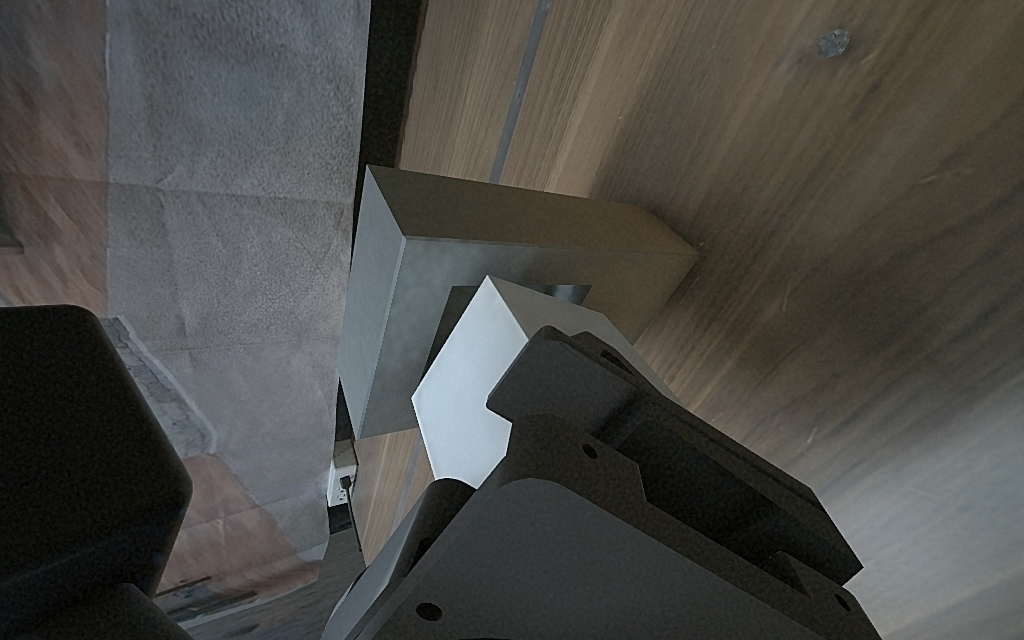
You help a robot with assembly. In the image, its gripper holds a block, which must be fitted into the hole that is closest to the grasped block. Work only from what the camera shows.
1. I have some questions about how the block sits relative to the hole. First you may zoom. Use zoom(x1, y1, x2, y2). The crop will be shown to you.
zoom(380, 190, 700, 510)
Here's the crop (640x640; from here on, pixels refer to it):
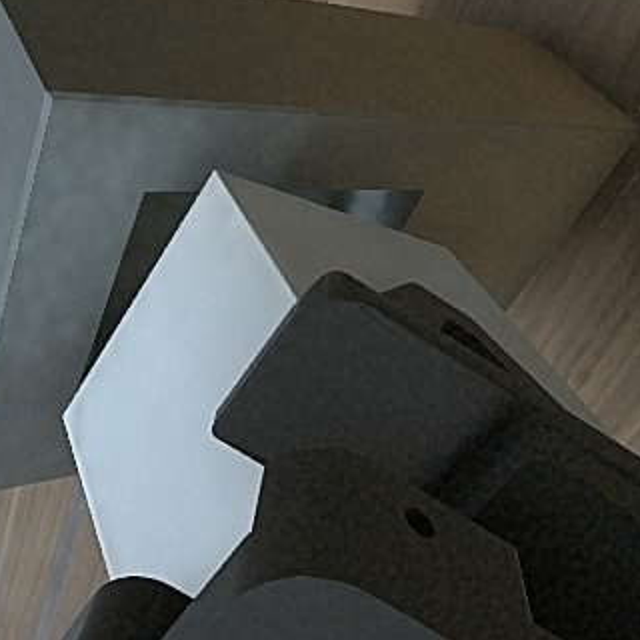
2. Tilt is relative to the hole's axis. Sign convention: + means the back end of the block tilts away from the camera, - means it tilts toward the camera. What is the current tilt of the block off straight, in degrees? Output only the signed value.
-7
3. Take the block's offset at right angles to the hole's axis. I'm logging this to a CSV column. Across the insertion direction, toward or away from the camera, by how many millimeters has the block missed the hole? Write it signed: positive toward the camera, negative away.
5.7
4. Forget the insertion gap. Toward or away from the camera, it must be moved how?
Away from the camera
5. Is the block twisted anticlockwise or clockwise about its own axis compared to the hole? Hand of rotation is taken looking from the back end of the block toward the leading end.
clockwise
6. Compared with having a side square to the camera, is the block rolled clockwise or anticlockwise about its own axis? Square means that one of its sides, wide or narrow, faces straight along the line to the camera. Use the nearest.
anticlockwise
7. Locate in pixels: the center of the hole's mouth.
(244, 308)
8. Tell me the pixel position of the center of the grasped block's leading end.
(262, 328)
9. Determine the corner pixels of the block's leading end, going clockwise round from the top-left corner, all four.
(214, 167), (447, 247), (296, 439), (61, 415)
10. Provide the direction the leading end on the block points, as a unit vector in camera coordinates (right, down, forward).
[-0.38, -0.62, 0.69]
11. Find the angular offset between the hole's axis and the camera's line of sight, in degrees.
56
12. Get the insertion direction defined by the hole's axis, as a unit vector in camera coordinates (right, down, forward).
[-0.44, -0.68, 0.59]
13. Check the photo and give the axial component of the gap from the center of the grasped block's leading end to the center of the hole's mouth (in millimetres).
10.6
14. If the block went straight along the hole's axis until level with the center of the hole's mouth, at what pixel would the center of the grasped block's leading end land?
(241, 293)
